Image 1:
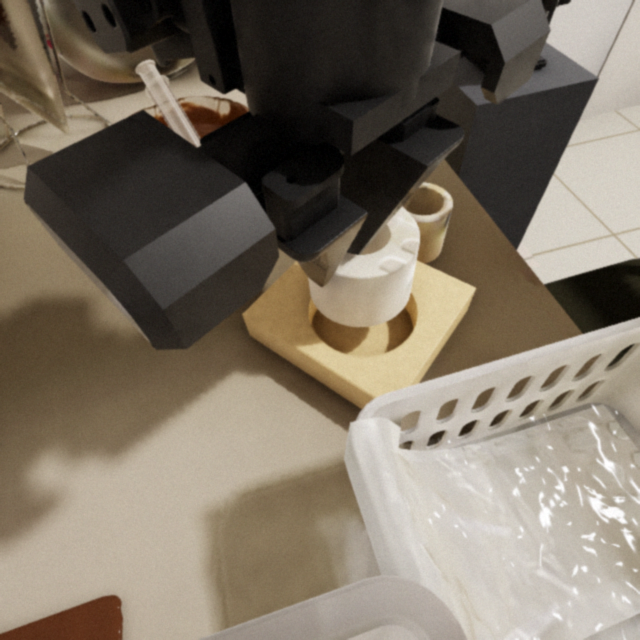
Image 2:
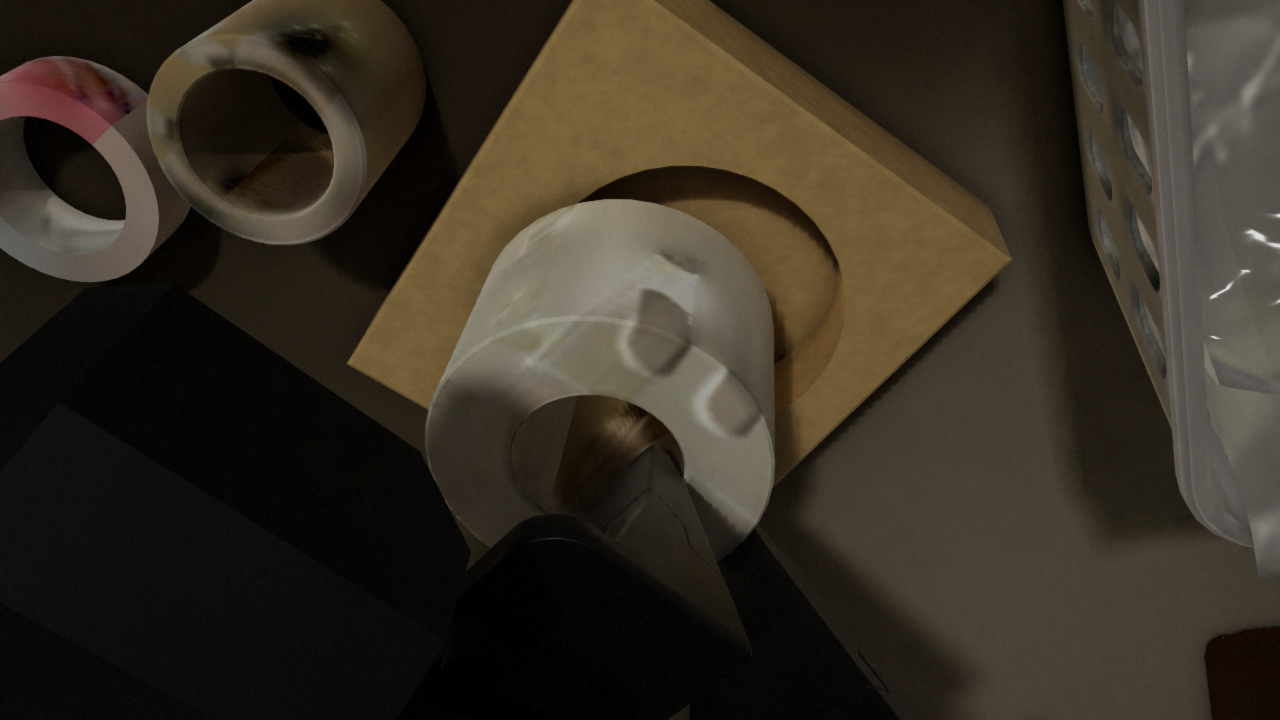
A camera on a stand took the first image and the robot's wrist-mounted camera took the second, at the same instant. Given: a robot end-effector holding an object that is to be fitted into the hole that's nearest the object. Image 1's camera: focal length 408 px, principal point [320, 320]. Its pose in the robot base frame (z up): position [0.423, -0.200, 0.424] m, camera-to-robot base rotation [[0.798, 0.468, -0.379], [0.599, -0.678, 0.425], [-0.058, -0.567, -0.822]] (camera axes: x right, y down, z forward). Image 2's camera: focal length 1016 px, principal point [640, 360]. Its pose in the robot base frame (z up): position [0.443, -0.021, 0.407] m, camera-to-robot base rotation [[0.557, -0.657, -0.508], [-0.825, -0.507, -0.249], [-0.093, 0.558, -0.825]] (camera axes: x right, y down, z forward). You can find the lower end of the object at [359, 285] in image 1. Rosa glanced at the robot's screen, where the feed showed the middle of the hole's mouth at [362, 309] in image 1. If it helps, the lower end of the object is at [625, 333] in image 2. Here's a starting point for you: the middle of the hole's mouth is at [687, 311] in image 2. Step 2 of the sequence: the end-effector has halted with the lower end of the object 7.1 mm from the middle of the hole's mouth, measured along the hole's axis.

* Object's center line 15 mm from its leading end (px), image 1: [360, 268]
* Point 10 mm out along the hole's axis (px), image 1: [363, 299]
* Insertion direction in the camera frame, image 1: [0.06, 0.57, 0.82]
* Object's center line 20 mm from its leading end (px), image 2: [613, 391]
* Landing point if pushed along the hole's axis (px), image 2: [629, 315]
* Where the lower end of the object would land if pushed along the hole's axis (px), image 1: [359, 293]

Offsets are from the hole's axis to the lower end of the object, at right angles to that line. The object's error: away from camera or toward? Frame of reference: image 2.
Away from the camera.

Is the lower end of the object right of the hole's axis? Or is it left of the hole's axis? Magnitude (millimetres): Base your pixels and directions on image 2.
11.9 mm left

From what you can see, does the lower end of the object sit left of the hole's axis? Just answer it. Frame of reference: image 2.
Yes

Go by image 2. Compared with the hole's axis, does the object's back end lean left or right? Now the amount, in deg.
0.5 degrees left

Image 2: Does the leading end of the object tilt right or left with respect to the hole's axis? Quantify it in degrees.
0.5 degrees right
